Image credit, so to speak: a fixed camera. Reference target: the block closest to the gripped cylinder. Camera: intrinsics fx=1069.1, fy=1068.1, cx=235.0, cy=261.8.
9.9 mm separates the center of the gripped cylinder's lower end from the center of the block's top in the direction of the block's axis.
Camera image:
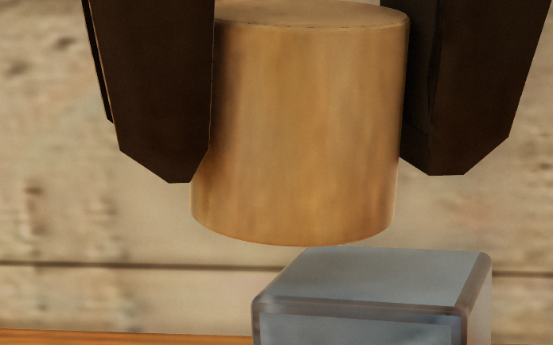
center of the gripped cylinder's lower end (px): [291, 213]
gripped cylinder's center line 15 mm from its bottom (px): [295, 111]
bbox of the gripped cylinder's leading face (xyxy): [189, 184, 393, 248]
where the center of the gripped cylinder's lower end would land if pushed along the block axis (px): [293, 278]
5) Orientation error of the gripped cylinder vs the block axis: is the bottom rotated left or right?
left
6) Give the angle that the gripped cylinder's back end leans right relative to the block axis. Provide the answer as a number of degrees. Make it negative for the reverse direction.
5
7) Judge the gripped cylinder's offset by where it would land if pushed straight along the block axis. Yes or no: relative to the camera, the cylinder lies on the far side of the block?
No
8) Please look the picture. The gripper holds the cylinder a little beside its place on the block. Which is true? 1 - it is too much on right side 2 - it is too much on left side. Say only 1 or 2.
2
